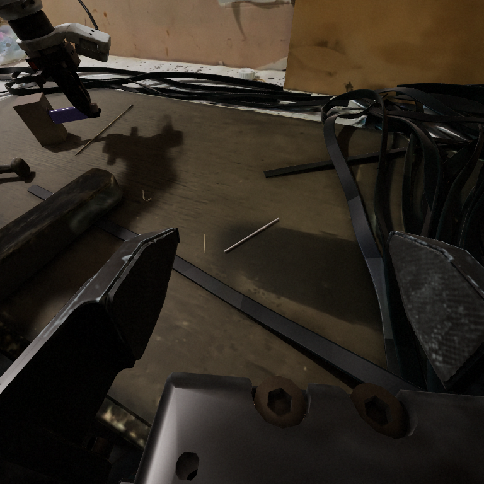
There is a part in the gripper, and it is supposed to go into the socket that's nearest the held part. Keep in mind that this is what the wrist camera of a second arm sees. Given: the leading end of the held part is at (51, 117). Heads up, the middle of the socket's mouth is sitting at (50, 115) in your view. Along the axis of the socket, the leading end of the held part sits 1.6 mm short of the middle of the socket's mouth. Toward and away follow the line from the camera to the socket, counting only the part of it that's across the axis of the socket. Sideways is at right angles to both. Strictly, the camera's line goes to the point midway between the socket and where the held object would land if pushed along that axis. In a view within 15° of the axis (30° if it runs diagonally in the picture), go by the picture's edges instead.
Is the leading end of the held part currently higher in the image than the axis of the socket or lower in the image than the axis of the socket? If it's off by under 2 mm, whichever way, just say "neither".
Lower
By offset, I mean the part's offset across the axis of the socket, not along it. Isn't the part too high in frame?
No
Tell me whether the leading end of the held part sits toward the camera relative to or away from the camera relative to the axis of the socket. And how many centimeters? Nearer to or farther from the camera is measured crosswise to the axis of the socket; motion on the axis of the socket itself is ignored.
Can't tell exactly from this view: somewhere between 2.1 cm toward and 0.0 cm. A closer look or another angle would help.
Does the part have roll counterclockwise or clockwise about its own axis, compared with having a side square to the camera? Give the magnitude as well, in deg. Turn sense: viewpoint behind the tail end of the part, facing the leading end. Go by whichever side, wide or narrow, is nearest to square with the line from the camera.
Unclear from this view: probably between 13.0 degrees counterclockwise and 44.0 degrees counterclockwise. A closer look or another angle would help.
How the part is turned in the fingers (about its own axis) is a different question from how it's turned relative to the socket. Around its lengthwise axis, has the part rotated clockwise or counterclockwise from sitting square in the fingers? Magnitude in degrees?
Hard to tell from this view: somewhere between 23.0 degrees clockwise and 8.0 degrees counterclockwise. I'd look again from closer, or from another side.
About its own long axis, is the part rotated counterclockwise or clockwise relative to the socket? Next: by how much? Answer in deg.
Hard to tell from this view: somewhere between 7.0 degrees clockwise and 24.0 degrees counterclockwise. A closer look or another angle would help.
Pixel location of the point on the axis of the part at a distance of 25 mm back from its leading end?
(66, 115)
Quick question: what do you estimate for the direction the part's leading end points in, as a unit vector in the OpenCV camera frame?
[-0.97, 0.23, -0.10]
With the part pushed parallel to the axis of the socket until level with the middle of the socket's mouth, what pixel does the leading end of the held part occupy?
(50, 117)
